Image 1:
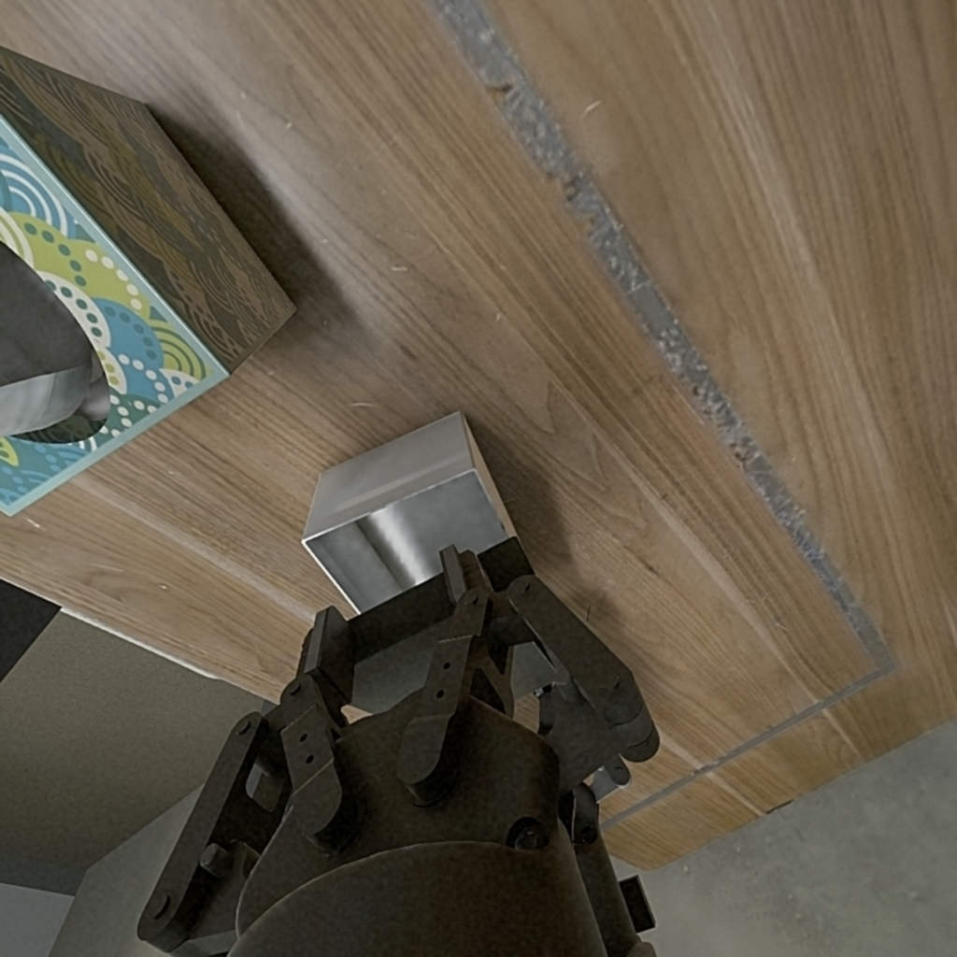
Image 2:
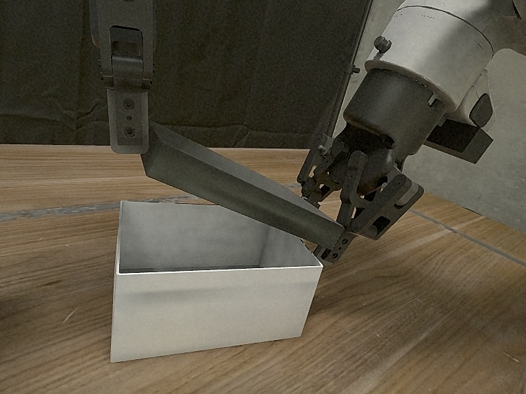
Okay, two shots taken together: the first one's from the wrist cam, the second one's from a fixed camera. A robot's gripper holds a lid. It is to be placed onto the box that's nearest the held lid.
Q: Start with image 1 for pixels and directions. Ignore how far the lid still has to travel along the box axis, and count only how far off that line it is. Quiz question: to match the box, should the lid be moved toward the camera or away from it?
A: Toward it
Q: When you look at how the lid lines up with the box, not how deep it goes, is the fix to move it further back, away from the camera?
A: No
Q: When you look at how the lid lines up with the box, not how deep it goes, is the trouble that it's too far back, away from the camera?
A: Yes
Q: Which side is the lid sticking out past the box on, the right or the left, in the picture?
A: right
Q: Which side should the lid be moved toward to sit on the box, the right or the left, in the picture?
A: left
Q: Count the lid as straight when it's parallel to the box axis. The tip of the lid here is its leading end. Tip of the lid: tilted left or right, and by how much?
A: Left by 11.4°
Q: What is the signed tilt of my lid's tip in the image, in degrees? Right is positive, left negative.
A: -11.4°
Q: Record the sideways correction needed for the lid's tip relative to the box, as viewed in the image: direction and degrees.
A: Right, 11.4°
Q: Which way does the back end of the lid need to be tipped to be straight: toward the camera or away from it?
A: The back end needs to be tipped toward the camera.
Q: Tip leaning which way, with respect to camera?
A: Toward the camera.
